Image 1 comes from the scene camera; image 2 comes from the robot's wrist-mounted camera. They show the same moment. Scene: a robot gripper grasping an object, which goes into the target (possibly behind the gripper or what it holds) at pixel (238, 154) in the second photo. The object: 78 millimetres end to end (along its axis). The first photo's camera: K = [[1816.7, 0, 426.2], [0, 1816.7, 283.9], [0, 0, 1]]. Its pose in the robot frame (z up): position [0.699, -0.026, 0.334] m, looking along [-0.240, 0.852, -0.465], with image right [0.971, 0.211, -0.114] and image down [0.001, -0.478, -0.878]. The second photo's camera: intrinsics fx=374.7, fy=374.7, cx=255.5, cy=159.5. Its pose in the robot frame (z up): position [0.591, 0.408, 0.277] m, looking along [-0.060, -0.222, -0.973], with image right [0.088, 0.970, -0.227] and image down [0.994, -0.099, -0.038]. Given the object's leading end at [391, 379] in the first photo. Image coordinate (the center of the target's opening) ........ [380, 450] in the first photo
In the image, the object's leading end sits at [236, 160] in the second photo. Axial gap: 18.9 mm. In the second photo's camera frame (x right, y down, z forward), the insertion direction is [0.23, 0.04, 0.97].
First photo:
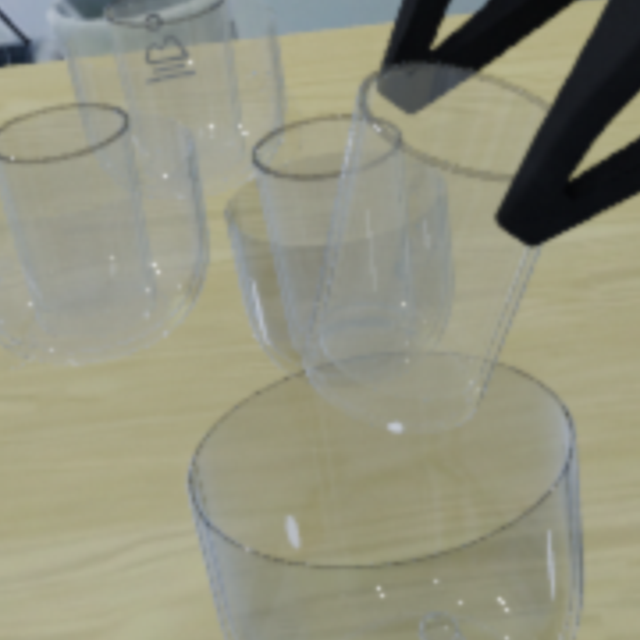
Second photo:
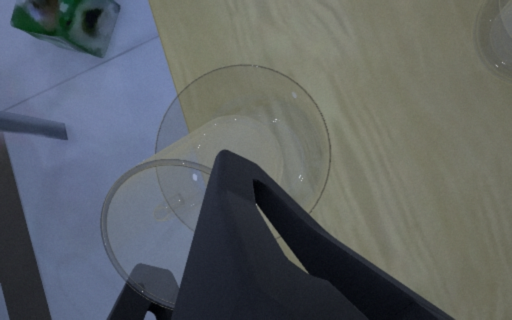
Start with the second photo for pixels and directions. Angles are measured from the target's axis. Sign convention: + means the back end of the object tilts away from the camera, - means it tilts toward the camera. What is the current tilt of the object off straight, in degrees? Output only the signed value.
-6

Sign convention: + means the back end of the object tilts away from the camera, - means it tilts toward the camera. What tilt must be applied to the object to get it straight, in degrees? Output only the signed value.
+6

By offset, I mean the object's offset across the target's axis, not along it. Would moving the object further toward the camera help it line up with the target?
No

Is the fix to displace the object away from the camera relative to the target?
Yes

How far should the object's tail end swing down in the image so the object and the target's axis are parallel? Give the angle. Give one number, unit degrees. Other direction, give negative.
-21

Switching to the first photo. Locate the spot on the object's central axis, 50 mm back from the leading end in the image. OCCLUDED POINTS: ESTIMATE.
[440, 216]

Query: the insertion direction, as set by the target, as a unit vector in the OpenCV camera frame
[0.11, 0.88, 0.46]

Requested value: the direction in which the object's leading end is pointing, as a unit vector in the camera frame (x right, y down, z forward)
[-0.25, 0.82, 0.52]

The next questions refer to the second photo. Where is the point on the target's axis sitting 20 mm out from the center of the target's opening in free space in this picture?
[227, 152]

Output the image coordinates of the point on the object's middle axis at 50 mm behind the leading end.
[206, 203]

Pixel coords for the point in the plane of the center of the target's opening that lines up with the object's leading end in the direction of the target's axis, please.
[246, 161]

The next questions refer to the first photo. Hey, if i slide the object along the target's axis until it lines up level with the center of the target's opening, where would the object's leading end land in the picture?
[400, 441]
